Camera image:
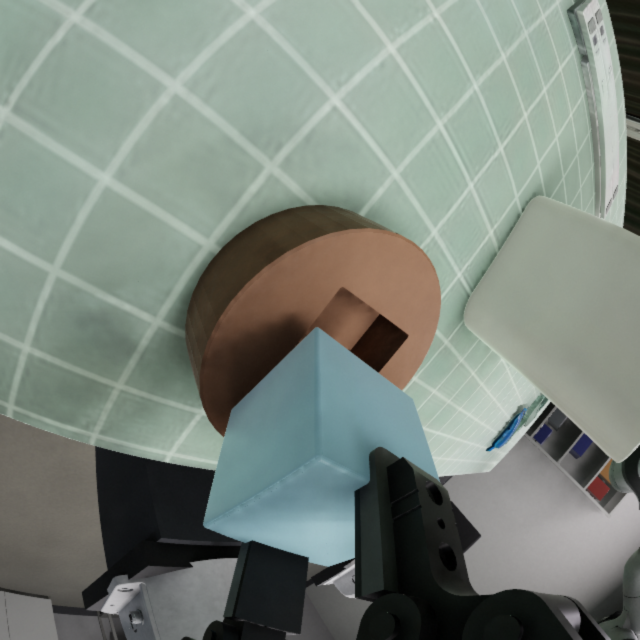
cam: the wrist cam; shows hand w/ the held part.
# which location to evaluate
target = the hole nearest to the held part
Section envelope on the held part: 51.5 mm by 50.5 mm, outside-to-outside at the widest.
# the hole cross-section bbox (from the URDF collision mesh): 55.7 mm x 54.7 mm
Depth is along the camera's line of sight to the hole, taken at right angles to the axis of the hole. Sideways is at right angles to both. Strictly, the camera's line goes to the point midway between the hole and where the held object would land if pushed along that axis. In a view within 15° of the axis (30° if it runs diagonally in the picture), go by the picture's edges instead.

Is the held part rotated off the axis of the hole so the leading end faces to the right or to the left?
right

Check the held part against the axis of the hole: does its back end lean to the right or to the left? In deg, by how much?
left, 20.8°

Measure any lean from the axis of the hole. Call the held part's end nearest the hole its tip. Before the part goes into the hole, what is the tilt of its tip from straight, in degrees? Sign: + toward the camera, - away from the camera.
-18.4°

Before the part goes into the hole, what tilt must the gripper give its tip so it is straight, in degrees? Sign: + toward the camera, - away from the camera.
+18.4°

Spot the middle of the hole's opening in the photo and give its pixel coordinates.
(340, 364)

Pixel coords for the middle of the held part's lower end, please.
(321, 406)

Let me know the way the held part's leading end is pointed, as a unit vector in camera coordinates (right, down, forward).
[-0.01, -0.48, 0.88]

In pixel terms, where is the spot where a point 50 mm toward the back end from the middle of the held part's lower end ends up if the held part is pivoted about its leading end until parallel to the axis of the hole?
(398, 512)

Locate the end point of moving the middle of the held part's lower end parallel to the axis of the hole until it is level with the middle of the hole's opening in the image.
(303, 379)
